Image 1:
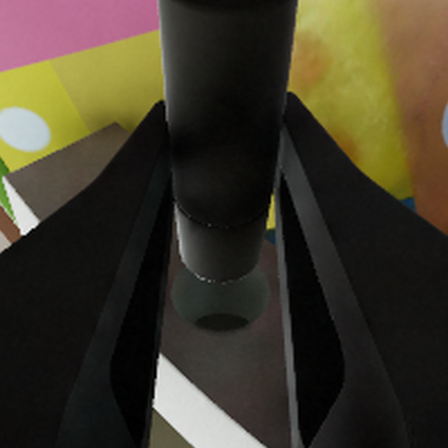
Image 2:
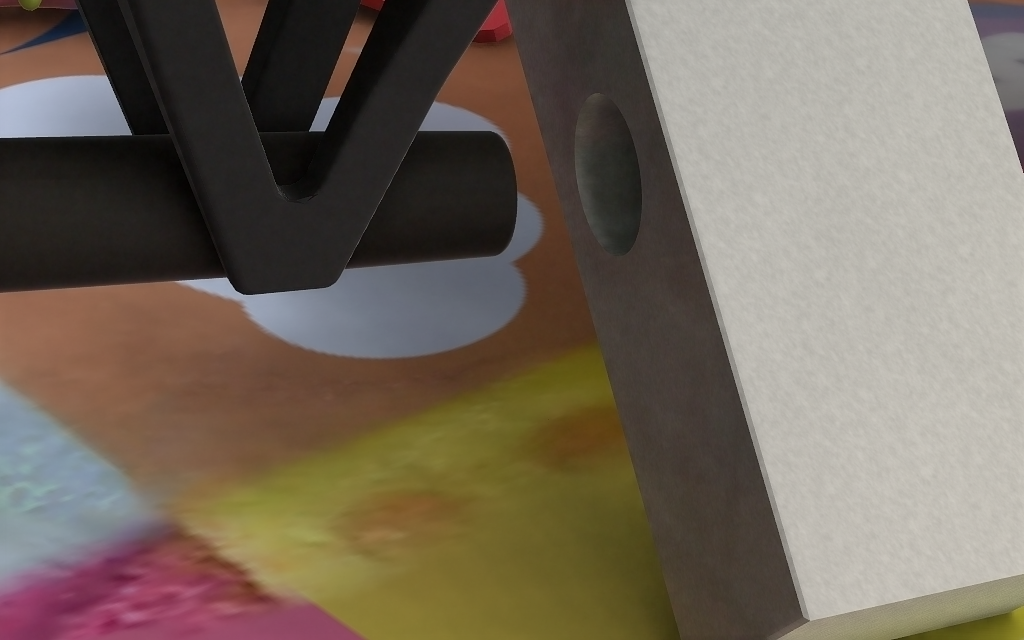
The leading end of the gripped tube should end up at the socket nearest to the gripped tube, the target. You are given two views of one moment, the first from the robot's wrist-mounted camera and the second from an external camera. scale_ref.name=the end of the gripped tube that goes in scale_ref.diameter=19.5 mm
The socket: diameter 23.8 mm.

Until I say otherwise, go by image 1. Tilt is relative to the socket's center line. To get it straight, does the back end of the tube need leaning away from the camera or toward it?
Away from the camera
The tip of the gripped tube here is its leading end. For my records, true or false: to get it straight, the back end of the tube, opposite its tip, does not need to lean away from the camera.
False
